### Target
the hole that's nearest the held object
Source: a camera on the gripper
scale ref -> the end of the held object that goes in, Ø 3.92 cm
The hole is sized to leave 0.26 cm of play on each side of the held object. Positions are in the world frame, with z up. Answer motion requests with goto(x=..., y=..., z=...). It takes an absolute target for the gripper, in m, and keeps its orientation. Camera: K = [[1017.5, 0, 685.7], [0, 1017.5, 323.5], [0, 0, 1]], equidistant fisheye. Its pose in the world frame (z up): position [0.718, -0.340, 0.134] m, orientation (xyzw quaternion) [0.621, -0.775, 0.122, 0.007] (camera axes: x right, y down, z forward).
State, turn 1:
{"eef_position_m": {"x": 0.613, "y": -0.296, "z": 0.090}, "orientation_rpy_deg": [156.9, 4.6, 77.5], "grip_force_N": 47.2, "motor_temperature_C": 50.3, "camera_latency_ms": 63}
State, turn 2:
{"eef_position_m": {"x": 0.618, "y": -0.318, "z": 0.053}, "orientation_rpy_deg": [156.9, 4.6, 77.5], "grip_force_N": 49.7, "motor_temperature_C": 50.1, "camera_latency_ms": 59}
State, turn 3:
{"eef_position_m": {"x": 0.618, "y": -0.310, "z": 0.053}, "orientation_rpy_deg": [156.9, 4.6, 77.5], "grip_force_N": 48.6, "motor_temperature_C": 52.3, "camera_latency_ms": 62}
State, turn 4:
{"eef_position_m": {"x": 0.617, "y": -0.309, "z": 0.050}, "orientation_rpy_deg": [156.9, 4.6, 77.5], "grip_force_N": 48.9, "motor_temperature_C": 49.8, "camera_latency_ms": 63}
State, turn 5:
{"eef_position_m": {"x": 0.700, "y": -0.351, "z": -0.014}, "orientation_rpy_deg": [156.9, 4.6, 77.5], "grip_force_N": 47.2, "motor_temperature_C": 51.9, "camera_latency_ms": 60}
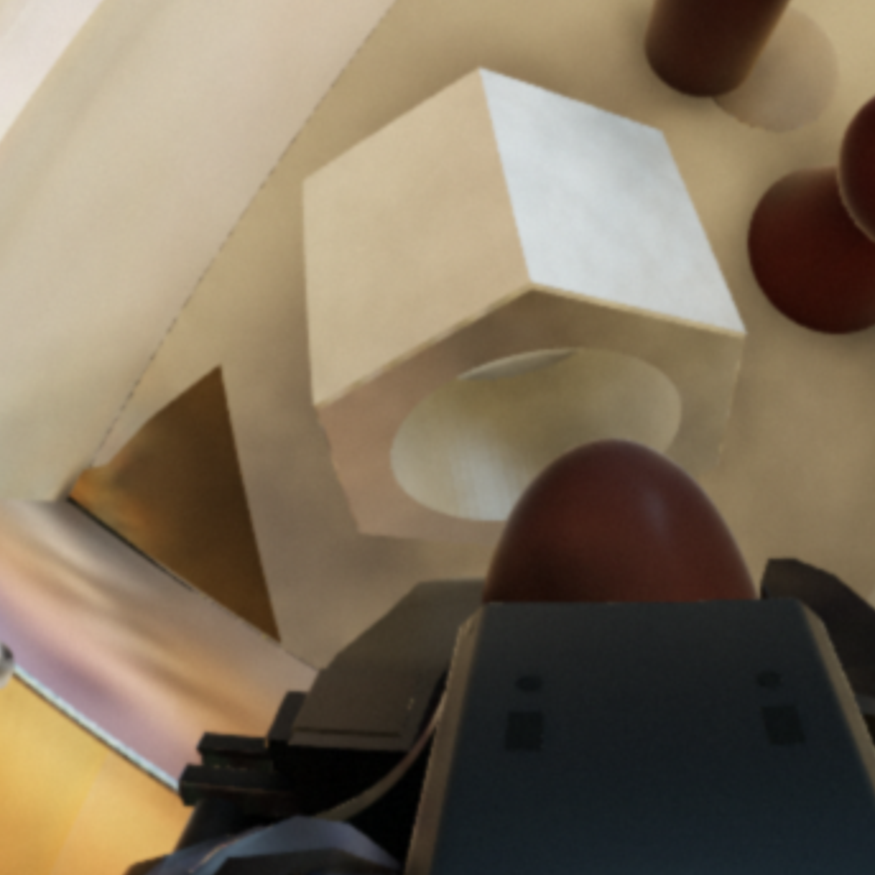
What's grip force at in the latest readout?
47.2 N
